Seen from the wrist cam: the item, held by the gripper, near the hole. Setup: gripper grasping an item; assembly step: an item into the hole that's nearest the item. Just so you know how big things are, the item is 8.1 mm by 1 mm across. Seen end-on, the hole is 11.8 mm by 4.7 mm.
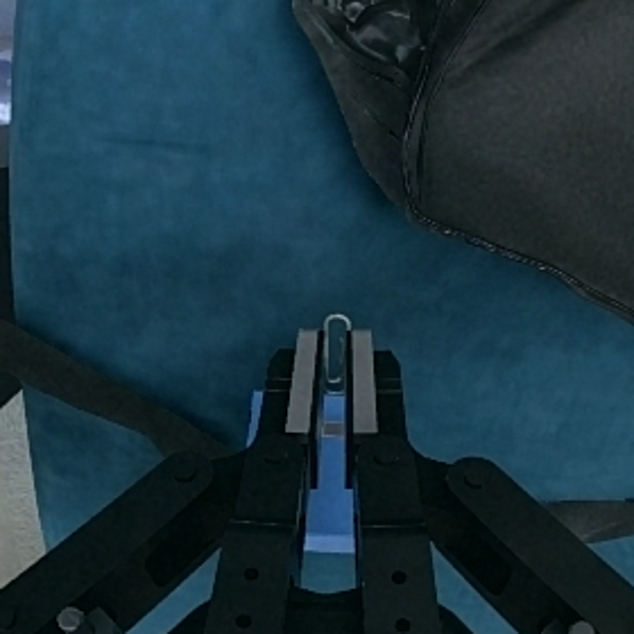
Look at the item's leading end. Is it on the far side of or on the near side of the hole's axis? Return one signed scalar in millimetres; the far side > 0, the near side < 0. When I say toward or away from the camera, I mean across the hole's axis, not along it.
-1.9
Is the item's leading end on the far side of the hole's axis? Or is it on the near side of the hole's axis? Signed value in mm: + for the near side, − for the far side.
+1.9
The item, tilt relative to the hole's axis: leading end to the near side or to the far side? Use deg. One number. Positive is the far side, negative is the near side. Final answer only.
-14
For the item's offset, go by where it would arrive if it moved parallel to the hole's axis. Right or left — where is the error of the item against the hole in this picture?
Left
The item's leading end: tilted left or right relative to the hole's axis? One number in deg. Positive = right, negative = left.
+2
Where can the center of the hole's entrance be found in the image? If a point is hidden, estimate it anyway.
[339, 429]
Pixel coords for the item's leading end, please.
[335, 394]
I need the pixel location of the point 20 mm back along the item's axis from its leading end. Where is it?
[335, 343]
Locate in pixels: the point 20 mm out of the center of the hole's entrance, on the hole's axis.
[341, 402]
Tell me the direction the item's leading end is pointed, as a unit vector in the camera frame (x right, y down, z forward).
[0.01, 0.85, 0.52]
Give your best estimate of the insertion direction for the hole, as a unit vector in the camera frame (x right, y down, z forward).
[-0.01, 0.69, 0.72]
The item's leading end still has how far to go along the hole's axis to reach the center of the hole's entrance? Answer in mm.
28.1 mm
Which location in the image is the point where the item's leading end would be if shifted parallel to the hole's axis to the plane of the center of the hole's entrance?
[332, 434]
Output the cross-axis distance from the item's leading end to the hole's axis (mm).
2.9
